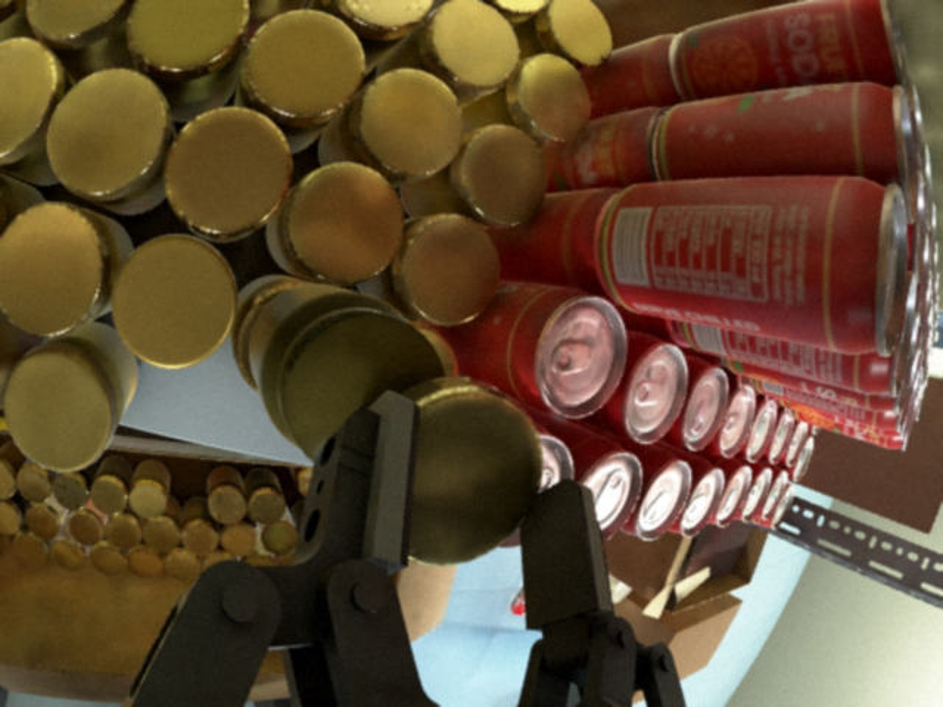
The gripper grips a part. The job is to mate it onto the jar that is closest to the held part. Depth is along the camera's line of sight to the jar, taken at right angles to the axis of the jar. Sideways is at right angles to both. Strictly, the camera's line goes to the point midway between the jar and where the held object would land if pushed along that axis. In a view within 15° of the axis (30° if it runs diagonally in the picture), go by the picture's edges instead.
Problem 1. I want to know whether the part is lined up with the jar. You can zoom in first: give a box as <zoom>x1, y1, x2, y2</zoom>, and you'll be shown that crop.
<zoom>150, 80, 620, 550</zoom>
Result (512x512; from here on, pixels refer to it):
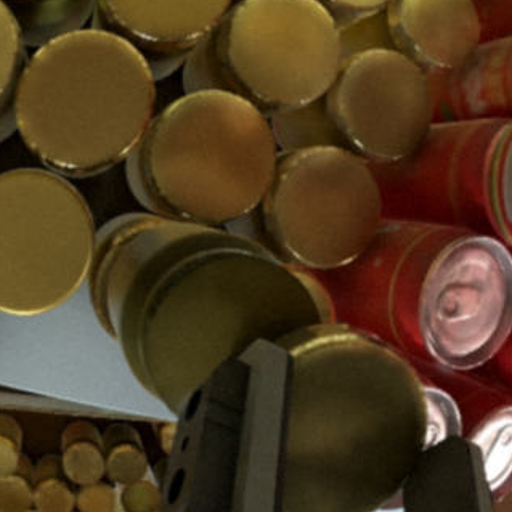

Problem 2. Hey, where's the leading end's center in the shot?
(323, 424)

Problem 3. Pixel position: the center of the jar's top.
(239, 349)

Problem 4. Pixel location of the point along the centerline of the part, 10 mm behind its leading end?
(339, 439)

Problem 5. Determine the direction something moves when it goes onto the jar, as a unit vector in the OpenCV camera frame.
[-0.51, -0.19, 0.84]

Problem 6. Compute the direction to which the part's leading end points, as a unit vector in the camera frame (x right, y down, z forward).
[-0.43, -0.13, 0.89]

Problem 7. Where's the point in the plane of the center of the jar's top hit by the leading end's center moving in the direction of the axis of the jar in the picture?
(310, 414)

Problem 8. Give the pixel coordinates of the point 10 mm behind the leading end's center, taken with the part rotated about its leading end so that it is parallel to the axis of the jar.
(343, 441)

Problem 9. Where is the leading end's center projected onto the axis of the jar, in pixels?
(250, 358)

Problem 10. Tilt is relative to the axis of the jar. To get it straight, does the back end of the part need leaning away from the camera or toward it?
Away from the camera

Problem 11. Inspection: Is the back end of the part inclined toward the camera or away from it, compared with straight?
The back end is inclined 6° toward the camera.

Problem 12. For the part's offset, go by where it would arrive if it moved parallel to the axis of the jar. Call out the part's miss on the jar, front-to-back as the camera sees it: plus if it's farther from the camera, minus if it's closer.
+27 mm

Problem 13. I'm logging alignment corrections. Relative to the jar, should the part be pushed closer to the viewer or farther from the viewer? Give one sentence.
It should be pushed closer to the viewer.
